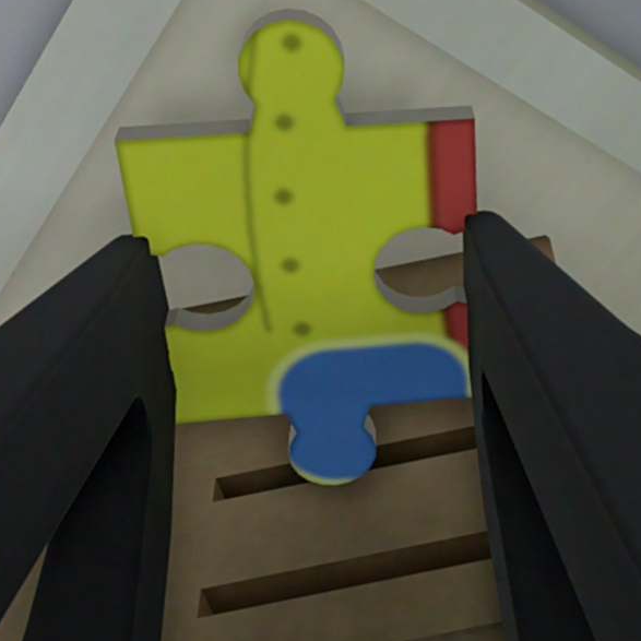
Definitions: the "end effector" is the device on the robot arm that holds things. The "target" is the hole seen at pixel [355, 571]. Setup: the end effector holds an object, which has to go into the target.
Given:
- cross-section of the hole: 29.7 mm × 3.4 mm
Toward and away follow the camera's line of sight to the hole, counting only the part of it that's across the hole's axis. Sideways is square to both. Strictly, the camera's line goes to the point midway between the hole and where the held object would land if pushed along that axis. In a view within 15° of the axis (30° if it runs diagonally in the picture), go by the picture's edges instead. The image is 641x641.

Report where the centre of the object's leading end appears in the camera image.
(336, 475)

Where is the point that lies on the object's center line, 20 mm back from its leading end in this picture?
(317, 307)

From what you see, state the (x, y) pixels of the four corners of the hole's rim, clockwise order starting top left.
(200, 588), (509, 526), (513, 554), (196, 618)

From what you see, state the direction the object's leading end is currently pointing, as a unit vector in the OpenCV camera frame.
[0.01, 0.86, 0.51]

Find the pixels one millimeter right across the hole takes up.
11.0

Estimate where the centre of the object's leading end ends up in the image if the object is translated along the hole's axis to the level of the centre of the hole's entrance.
(343, 496)

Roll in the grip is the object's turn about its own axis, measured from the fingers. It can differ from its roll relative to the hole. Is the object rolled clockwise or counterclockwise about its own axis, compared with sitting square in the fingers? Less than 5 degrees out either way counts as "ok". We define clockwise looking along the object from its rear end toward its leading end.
ok

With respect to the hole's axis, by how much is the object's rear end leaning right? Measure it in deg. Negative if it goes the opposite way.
10

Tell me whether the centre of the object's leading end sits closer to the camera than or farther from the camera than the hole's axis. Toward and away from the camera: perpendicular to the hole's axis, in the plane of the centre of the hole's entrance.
farther

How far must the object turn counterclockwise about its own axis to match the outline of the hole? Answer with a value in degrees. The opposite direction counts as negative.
-2

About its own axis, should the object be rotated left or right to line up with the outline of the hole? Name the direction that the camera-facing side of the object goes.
left

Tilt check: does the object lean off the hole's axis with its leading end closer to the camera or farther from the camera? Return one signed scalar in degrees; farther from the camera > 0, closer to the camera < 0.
-1
